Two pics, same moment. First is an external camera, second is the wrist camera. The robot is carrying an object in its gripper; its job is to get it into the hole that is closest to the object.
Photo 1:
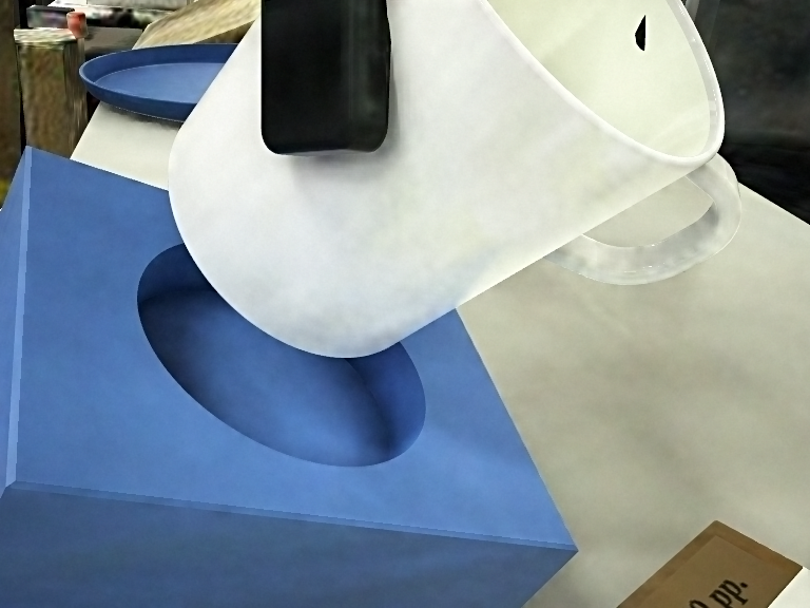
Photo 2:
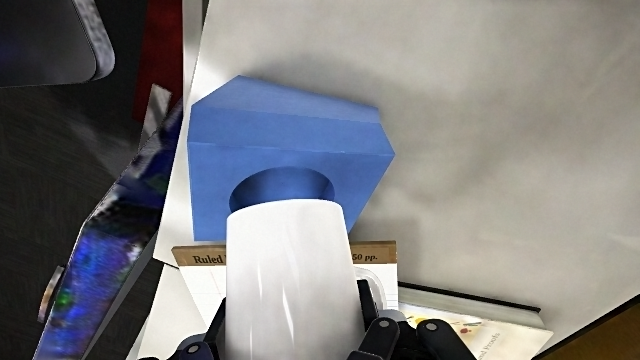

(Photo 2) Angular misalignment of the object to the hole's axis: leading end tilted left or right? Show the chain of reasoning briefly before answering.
Leading end at (285, 214)
50 mm back along its center line: (294, 307)
If it were straight, that would be at (297, 301)
The difference has a component of 4.5 px left
At about 2.01 px/mm, that's 4.5 / 2.01 = 2.2 mm
Its tail end leans asin(2.2 / 50) = 3° that way, so its leading end points right
So: right
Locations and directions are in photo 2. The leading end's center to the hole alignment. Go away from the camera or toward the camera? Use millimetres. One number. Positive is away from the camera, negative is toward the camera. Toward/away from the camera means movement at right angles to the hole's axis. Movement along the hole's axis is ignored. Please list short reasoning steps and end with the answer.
Photo 2: leading end at (285, 214), hole at (283, 202)
Photo 1: leading end at (306, 222), hole at (291, 342)
Let g be the gap along the axis, d the offset away from photo 2's camera, and s the offset to the right in photo 2
s ≈ 0.1 mm
In photo 2 it looks 7.5 mm out along the axis: 0.81 g + 0.59 d = 7.5
In photo 1 it looks 23.7 mm out along the axis: 0.83 g - 0.38 d + 0.4 s = 23.7
Solving: g = 21.1 mm, d = -16.2 mm
So: 16.2
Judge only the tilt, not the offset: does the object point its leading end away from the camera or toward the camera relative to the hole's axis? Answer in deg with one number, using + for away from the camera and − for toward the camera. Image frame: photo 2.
-21
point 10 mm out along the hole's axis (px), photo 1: (313, 309)
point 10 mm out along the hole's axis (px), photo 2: (285, 214)
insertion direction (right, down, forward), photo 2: [-0.19, -0.75, 0.63]
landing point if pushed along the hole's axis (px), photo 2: (281, 187)
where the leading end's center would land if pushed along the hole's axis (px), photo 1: (264, 293)
